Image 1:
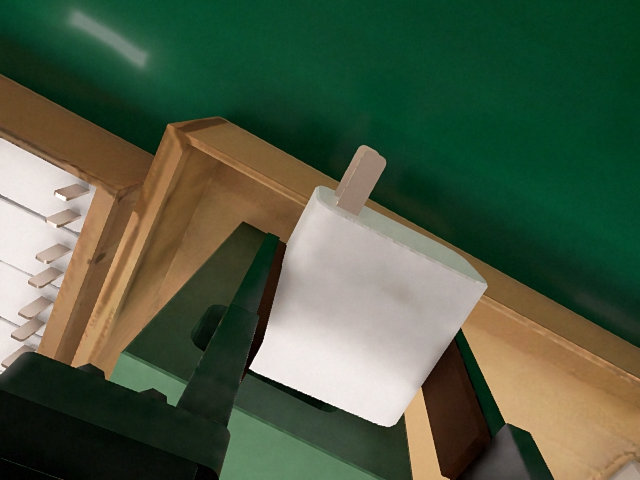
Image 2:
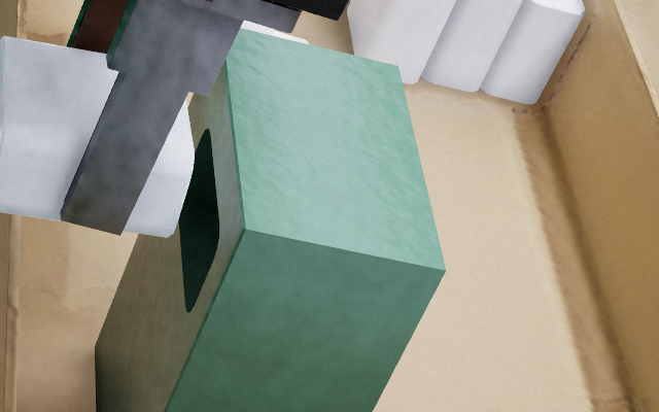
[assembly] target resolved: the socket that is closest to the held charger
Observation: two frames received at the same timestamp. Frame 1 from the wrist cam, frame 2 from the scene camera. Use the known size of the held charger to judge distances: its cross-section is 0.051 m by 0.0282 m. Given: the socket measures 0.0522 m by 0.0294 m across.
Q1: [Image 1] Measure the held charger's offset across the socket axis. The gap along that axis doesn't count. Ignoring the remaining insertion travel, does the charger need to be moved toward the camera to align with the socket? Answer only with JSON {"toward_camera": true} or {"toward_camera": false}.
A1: {"toward_camera": false}
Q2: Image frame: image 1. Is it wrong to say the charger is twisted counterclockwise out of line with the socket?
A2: No
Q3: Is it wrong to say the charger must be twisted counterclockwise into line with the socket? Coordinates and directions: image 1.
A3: Yes
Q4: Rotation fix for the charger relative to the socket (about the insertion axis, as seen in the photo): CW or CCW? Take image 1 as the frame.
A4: CW
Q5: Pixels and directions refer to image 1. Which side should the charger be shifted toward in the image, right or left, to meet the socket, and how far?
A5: Left, 15.2 mm
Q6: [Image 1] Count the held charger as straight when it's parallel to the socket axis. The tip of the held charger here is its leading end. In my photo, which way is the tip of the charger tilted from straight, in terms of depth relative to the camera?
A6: Toward the camera
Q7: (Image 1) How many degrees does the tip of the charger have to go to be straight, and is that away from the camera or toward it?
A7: 3°, away from the camera
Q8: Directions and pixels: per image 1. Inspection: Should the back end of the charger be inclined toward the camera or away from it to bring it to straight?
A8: The back end should be inclined 3° toward the camera.
